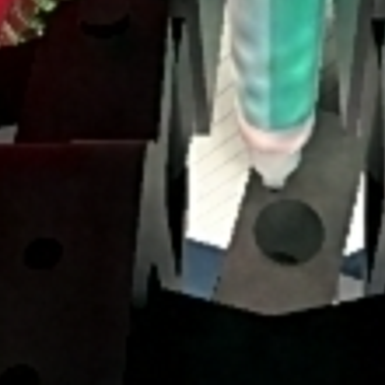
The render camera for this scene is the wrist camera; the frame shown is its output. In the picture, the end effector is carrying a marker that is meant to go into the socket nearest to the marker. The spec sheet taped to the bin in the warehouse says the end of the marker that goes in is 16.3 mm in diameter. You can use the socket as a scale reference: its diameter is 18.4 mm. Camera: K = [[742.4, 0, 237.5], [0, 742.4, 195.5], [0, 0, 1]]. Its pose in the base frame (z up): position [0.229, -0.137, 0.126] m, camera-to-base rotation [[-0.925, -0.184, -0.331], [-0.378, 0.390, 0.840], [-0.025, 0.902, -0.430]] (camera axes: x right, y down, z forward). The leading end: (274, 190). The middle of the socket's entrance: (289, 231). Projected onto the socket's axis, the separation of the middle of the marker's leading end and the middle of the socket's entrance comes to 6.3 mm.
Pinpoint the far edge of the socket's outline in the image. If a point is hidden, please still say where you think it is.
(295, 200)
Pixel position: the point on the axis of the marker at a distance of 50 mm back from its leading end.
(275, 73)
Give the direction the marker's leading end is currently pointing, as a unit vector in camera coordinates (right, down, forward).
[0.04, 0.44, 0.90]
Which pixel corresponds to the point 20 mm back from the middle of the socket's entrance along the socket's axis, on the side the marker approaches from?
(297, 198)
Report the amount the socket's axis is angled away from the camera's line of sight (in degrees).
23°
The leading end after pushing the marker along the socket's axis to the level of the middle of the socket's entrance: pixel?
(272, 200)
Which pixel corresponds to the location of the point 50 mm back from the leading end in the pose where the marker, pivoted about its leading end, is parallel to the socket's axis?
(294, 77)
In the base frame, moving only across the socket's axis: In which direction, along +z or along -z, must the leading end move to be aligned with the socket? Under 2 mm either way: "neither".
+z
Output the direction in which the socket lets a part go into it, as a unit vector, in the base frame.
[-0.35, 0.94, 0.00]
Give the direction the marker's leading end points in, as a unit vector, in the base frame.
[-0.41, 0.91, 0.01]
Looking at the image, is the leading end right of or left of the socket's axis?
left
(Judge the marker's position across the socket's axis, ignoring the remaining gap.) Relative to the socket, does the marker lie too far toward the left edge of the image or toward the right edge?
It lies too far toward the left edge.
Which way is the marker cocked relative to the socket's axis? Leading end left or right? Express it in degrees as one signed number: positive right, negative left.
4
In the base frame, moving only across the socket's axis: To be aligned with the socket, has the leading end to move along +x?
no
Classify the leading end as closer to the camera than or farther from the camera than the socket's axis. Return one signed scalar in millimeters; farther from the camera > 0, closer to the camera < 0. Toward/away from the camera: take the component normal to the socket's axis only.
7.6
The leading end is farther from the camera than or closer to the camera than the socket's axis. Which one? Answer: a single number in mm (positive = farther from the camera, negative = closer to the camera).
7.6
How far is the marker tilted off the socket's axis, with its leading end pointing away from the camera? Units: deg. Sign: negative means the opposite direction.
0
